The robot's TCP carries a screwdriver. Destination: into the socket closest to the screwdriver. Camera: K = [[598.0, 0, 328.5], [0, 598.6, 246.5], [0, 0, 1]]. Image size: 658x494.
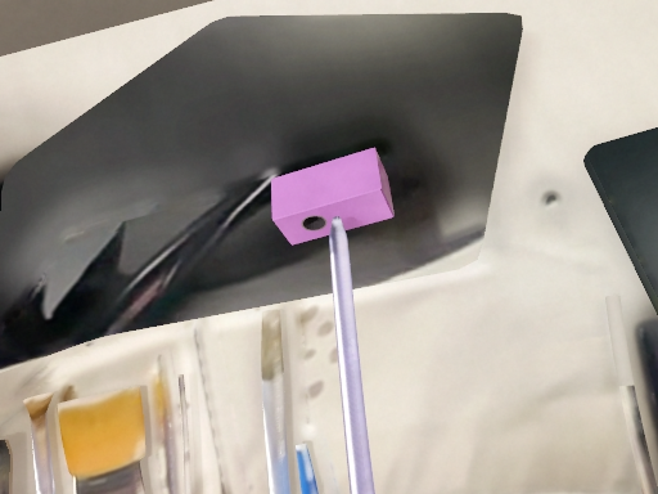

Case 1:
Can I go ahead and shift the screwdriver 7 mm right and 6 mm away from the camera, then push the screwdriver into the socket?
No. That move goes the wrong way. Move the screwdriver 7 mm left and 6 mm away from the camera. Then slide it straight in.
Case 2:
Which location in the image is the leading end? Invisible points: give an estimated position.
(336, 218)
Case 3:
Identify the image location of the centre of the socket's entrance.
(314, 223)
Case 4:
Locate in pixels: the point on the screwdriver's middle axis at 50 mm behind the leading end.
(351, 386)
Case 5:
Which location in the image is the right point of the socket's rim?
(325, 222)
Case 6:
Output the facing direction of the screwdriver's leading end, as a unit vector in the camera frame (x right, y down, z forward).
[-0.07, -0.83, 0.55]
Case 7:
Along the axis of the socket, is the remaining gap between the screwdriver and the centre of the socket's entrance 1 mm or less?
No
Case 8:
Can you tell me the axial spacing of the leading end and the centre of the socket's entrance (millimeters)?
4 mm
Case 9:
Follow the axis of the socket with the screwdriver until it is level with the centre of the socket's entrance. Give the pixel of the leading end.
(335, 207)
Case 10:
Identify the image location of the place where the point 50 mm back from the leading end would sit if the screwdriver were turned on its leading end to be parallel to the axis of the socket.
(354, 385)
